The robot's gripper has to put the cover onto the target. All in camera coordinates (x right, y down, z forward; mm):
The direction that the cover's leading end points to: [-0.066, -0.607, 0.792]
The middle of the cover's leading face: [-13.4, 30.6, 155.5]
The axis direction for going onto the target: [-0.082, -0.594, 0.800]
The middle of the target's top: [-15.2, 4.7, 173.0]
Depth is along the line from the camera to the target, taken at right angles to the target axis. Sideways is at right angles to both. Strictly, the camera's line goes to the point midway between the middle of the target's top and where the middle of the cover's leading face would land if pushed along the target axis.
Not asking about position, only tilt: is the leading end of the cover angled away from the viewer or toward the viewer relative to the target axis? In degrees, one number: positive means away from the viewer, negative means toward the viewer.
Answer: -1
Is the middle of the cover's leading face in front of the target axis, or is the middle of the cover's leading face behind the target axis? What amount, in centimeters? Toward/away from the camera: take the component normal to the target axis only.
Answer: Behind, 1.0 cm
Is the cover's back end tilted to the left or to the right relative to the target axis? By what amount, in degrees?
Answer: Left, 1°
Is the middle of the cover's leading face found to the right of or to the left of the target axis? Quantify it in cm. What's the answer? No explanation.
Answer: 0.0 cm
